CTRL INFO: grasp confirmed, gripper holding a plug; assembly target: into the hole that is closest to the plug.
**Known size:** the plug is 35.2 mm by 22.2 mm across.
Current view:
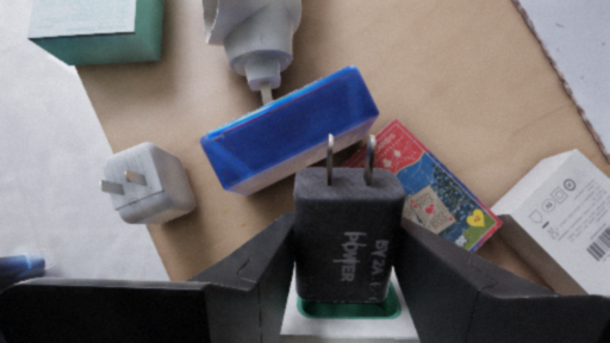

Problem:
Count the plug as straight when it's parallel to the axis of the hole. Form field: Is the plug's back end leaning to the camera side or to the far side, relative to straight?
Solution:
The back end leans 8° to the camera side.
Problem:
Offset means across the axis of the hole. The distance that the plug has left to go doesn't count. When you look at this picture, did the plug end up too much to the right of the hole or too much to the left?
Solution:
left
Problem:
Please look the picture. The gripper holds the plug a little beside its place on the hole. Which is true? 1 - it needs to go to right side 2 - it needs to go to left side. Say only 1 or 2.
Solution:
1
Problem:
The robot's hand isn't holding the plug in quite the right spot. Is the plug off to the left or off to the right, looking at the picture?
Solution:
It's off to the left.
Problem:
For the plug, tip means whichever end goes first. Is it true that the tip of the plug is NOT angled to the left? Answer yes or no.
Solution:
no
